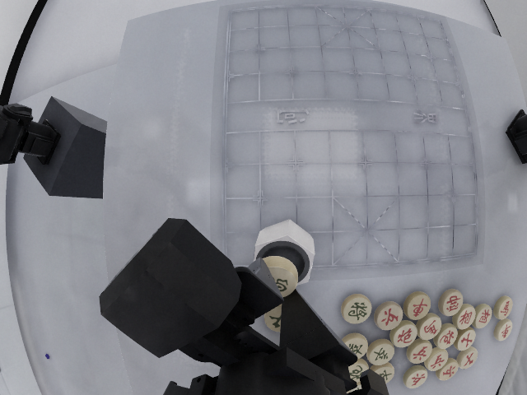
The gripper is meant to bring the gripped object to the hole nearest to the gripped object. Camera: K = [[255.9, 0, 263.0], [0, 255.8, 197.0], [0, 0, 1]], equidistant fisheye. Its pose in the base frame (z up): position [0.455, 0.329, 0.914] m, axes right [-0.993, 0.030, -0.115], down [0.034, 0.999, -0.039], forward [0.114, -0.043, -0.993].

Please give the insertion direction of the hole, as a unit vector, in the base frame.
[-0.03, -0.33, -0.94]
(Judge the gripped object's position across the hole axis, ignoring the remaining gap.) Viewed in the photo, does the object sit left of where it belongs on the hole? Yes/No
Yes
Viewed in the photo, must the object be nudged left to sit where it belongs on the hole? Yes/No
No
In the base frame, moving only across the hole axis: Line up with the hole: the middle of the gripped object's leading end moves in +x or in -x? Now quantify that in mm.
5 mm -x
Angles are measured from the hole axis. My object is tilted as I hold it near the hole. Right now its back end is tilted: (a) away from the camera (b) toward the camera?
a
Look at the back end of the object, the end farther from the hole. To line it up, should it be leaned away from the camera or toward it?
Toward it
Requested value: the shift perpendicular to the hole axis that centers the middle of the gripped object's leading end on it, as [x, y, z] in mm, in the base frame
[-4.6, 2.9, -0.9]
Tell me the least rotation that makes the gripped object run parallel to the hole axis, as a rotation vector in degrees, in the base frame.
[6, 1, -1]
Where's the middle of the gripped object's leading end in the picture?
[275, 272]
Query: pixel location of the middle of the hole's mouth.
[282, 264]
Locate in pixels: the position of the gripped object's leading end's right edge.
[296, 274]
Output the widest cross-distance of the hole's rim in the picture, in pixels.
44
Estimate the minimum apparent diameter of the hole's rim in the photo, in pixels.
37
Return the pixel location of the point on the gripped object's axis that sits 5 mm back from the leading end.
[274, 276]
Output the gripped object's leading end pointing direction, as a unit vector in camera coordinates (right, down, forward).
[0.10, -0.39, 0.91]
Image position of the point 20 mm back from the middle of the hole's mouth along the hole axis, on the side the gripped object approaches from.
[280, 278]
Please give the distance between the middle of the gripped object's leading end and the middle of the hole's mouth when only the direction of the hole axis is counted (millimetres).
16
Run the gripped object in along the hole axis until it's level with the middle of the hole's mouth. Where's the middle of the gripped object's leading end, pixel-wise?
[277, 261]
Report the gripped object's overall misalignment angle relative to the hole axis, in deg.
6.1
